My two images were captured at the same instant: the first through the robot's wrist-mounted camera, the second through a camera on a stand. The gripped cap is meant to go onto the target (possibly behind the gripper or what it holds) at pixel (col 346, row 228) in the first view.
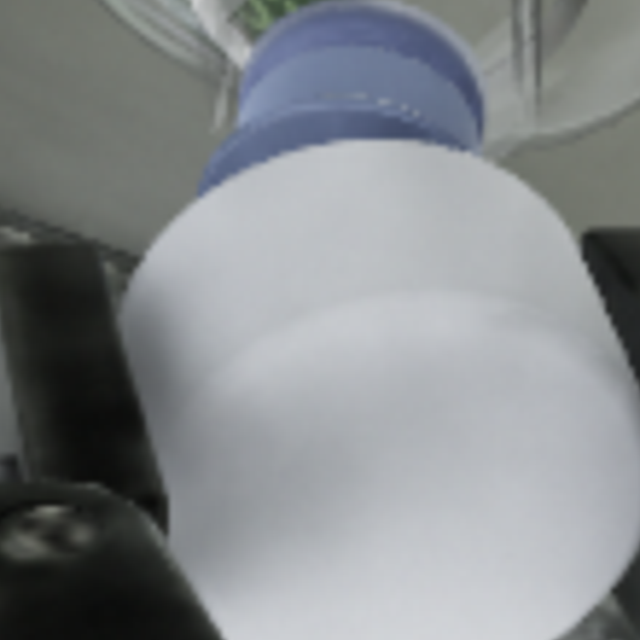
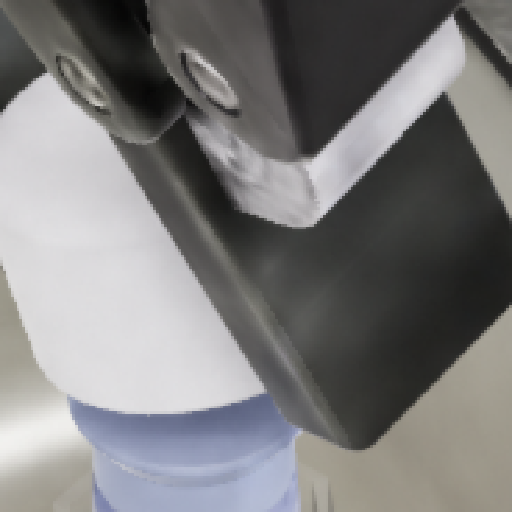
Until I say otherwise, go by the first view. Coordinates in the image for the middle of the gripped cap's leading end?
(350, 340)
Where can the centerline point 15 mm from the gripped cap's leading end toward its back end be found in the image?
(397, 486)
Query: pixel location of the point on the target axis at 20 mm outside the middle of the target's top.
(319, 436)
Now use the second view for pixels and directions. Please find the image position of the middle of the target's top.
(191, 380)
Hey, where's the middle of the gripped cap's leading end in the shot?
(220, 293)
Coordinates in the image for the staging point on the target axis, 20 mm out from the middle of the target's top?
(184, 193)
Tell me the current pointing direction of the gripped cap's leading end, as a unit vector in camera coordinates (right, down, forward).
[0.25, 0.77, 0.59]
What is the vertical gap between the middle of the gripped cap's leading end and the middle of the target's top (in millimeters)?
6.3 mm
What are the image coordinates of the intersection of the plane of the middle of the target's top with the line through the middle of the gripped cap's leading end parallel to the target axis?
(221, 349)
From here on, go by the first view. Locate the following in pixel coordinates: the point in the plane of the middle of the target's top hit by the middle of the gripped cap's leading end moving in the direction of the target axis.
(358, 278)
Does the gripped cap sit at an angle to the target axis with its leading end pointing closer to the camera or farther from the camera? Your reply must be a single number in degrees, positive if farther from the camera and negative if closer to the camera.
6.8
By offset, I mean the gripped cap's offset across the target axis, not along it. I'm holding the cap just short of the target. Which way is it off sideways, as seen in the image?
Right.
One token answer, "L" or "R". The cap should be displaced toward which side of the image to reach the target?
L
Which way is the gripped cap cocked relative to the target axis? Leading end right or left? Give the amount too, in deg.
Left, 14.9°
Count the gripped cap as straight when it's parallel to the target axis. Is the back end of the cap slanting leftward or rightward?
It slants rightward.
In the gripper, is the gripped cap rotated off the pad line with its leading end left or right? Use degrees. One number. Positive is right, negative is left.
-0.2
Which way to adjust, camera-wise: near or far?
Near.
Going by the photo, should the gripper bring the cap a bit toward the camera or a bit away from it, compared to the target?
A bit toward the camera, 4.3 mm.
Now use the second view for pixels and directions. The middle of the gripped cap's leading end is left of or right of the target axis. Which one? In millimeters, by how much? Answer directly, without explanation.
Right, 2.6 mm
